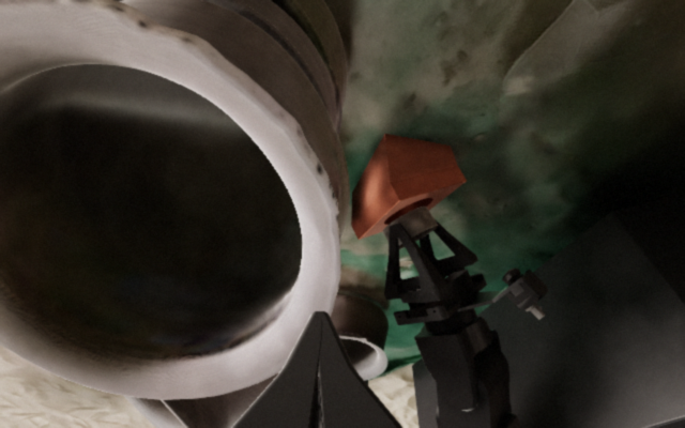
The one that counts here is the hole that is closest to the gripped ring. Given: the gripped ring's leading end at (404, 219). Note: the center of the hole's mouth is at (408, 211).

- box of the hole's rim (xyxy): [384, 197, 432, 224]
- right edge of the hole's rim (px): (433, 199)
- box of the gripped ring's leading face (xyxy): [382, 205, 426, 231]
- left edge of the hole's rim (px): (384, 223)
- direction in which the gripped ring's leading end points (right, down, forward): [-0.46, -0.85, 0.26]
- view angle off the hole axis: 78 degrees
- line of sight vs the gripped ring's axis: 81 degrees
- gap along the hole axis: 5.7 mm
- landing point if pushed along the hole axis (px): (401, 214)
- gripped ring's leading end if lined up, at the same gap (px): (410, 215)
